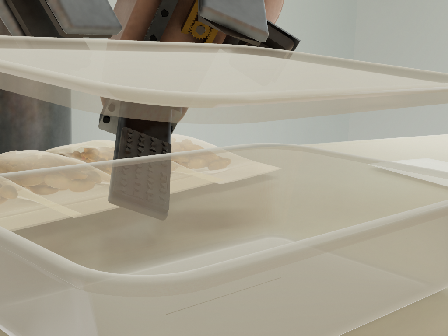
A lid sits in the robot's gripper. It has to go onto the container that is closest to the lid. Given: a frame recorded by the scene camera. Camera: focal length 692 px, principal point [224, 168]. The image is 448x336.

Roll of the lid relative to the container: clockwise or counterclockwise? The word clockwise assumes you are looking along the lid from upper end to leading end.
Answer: counterclockwise

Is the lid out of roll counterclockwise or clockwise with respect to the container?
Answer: counterclockwise

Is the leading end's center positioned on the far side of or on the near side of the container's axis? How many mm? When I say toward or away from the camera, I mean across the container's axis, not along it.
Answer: 7.7 mm to the near side

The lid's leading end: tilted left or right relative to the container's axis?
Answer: left

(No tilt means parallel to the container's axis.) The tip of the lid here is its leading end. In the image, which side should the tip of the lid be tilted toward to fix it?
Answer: Right

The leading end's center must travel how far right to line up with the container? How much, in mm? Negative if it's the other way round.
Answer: 3.4

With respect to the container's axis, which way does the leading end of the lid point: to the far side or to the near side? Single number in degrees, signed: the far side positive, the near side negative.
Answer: 1.9

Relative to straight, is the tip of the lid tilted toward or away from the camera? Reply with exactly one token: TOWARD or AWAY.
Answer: AWAY
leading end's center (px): [225, 75]
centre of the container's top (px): [232, 185]
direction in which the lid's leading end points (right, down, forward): [-0.10, 0.97, 0.23]
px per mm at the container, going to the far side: 0.7
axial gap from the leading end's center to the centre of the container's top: 36.0 mm
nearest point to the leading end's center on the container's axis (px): [236, 73]
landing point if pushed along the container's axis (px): [221, 189]
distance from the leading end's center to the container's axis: 8.4 mm
